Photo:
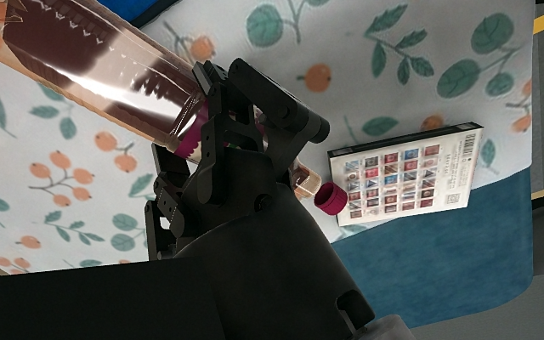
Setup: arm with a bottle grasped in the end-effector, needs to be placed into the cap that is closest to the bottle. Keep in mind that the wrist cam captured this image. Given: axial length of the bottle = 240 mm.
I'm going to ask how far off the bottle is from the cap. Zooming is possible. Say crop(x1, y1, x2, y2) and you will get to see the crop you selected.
crop(260, 160, 360, 260)
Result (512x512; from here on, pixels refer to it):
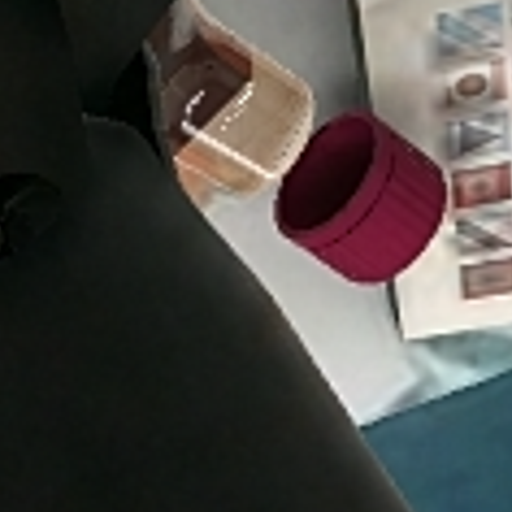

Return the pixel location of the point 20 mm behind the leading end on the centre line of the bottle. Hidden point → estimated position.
[187, 89]

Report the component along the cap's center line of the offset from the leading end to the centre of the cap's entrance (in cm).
2.04 cm

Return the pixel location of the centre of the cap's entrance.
[326, 174]

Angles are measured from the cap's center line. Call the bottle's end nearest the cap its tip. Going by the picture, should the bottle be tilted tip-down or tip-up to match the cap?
tip-down

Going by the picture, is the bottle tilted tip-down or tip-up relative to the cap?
tip-up

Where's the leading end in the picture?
[265, 135]

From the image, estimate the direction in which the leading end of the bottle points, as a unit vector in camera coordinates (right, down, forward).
[0.79, 0.45, 0.41]

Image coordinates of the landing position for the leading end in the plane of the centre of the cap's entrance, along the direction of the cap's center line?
[343, 188]

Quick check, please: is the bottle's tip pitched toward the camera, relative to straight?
No

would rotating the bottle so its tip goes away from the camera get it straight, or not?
no

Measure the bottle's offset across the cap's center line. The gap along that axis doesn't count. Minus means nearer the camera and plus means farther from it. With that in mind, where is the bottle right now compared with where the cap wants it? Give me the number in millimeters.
-8.7 mm

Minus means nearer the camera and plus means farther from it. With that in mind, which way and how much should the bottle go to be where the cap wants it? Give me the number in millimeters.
+8.7 mm
